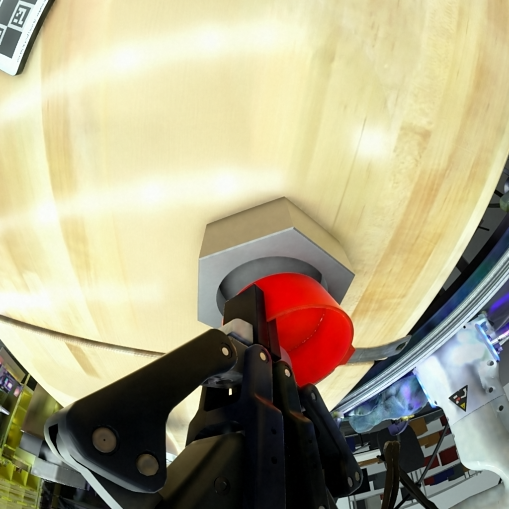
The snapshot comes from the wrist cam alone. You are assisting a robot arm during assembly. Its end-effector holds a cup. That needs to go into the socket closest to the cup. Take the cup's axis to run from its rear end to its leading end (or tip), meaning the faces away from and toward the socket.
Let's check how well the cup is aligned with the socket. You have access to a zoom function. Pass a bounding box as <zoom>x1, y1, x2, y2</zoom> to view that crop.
<zoom>180, 190, 420, 430</zoom>
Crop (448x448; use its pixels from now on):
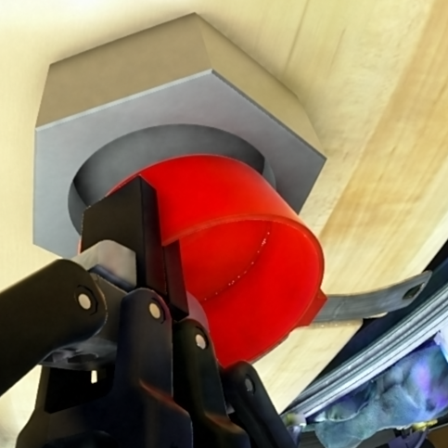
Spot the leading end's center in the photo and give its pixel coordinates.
(179, 239)
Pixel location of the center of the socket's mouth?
(173, 207)
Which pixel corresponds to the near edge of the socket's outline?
(163, 124)
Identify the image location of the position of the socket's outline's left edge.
(70, 218)
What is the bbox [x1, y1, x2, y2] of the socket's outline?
[67, 124, 275, 269]
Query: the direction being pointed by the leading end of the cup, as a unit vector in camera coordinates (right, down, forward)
[-0.24, -0.44, 0.86]
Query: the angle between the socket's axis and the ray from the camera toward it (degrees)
47.2
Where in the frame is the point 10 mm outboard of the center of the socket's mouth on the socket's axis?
(175, 229)
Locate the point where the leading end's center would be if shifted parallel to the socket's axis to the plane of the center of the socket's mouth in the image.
(177, 220)
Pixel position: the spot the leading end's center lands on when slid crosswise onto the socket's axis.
(175, 227)
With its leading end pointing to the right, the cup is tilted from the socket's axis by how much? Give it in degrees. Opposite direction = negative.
-13.2
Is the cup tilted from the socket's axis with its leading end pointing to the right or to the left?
Left
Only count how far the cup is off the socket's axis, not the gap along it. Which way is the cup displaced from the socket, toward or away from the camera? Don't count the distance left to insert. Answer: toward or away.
away
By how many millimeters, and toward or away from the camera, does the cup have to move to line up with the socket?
6.8 mm toward the camera.
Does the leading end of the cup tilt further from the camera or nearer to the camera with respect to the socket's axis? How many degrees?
8.0° further
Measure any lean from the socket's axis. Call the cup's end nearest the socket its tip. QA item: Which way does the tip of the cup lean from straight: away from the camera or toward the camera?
The tip leans 8.0° away from the camera.
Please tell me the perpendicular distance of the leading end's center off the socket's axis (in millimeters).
6.8
